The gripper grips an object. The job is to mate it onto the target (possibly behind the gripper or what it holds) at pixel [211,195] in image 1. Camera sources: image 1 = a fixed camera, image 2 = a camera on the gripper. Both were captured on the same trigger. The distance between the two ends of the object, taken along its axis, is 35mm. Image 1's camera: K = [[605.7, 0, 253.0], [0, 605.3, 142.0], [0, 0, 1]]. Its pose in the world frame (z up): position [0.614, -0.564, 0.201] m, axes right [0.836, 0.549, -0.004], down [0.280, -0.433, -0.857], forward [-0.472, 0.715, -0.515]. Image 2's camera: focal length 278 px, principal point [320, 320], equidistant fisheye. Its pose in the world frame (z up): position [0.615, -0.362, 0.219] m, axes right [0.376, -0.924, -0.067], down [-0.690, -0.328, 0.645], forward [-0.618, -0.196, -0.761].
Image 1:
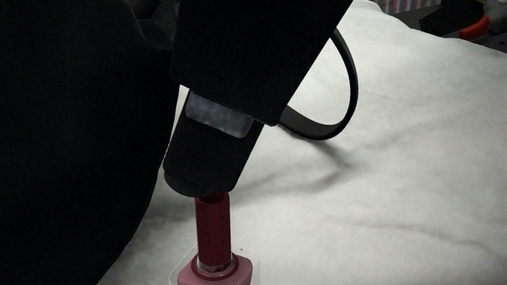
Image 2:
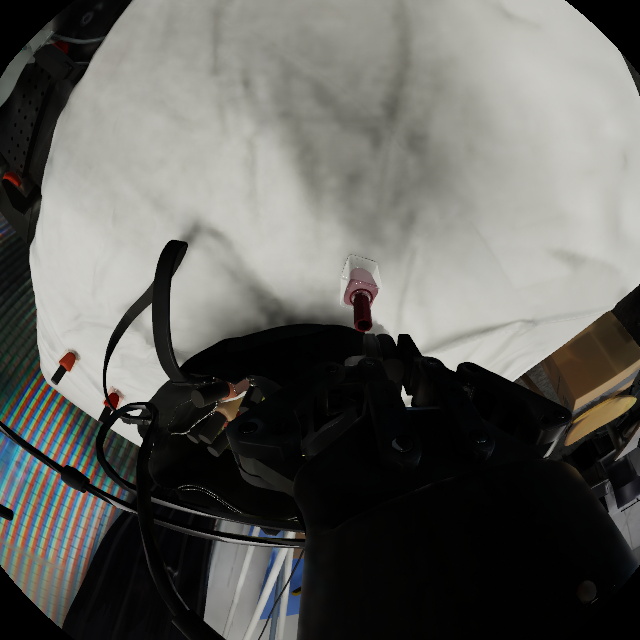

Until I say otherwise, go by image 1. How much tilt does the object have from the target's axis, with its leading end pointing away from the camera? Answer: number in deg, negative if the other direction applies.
7
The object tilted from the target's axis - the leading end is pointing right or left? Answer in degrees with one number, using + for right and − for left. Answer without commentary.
-19
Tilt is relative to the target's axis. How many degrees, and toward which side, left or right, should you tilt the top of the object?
19 degrees, left
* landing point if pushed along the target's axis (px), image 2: [380, 330]
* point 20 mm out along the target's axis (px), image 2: [364, 346]
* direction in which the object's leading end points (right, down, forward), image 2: [0.06, -0.34, 0.94]
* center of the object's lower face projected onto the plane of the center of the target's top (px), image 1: [191, 215]
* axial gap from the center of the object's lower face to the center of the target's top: 14.4 mm
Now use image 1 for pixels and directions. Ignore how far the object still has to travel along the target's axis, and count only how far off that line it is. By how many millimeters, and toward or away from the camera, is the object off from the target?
10.6 mm toward the camera.
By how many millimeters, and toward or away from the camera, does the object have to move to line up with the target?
10.6 mm away from the camera.
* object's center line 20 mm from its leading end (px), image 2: [387, 359]
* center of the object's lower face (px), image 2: [382, 345]
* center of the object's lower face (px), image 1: [189, 180]
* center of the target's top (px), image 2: [363, 325]
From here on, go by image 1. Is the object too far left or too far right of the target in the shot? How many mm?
Left, 7.3 mm
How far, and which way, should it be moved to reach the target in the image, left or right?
7.3 mm right
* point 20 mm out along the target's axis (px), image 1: [209, 147]
